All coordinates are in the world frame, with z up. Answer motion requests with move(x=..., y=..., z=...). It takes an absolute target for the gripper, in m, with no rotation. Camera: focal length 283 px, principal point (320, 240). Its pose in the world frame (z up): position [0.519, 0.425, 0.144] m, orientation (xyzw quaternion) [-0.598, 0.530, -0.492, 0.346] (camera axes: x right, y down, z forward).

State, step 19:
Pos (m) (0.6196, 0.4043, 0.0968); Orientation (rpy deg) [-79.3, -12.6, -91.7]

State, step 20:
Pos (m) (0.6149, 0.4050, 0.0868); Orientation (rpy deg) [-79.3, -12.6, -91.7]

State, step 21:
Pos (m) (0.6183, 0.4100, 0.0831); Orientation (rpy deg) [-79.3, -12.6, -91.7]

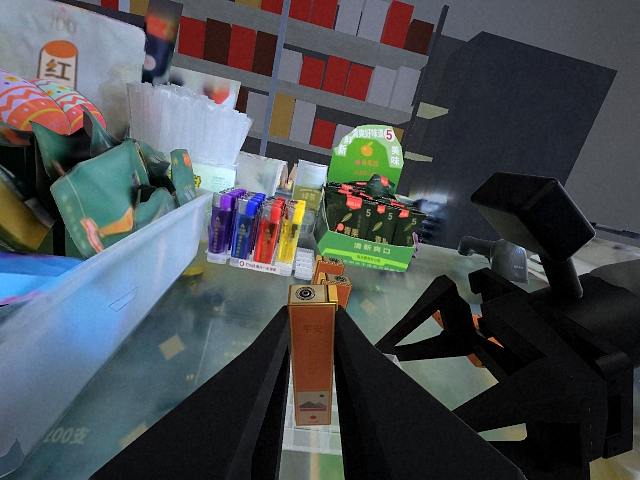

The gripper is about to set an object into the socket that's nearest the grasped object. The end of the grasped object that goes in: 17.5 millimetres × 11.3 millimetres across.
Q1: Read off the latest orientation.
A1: [-79.3, -12.6, -91.7]
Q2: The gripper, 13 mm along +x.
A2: move(x=0.6313, y=0.4100, z=0.0831)
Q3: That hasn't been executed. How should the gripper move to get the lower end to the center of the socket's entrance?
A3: move(x=0.6204, y=0.4097, z=0.0779)
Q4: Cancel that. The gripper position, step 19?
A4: (0.6196, 0.4043, 0.0968)
